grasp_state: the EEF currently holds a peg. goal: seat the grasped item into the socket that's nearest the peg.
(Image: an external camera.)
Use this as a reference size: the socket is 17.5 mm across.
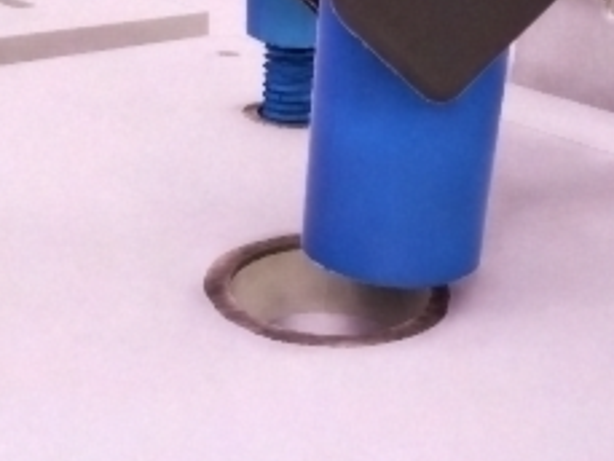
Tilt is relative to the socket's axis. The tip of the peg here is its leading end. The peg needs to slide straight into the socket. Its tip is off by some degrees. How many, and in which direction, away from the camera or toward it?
3.3 degrees, toward the camera.

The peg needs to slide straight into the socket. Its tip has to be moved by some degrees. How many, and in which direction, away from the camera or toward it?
3.3 degrees, away from the camera.

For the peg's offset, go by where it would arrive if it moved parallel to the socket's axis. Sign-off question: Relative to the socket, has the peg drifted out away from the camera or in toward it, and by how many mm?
Out away from the camera, 1.2 mm

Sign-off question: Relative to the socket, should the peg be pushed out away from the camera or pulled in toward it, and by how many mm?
In toward the camera, 1.2 mm

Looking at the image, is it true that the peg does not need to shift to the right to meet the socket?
Yes

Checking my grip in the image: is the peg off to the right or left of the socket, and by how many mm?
Right, 5.1 mm
